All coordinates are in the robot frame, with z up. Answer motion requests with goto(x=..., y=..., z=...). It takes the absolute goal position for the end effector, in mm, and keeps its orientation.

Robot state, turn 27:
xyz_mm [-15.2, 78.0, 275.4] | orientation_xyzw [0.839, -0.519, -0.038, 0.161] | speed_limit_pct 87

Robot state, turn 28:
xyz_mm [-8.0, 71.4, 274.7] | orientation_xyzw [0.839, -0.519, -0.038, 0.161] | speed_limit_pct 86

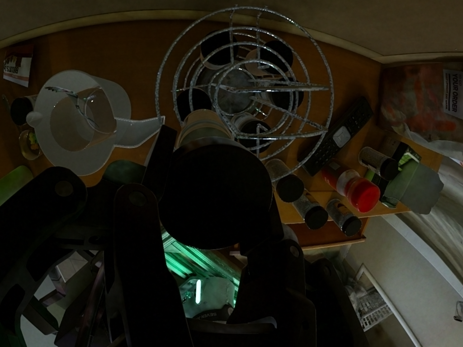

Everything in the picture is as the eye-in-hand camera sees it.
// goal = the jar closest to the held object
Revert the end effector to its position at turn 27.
goto(x=-15.2, y=78.0, z=275.4)
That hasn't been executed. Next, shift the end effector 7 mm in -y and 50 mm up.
goto(x=-8.0, y=64.4, z=324.7)
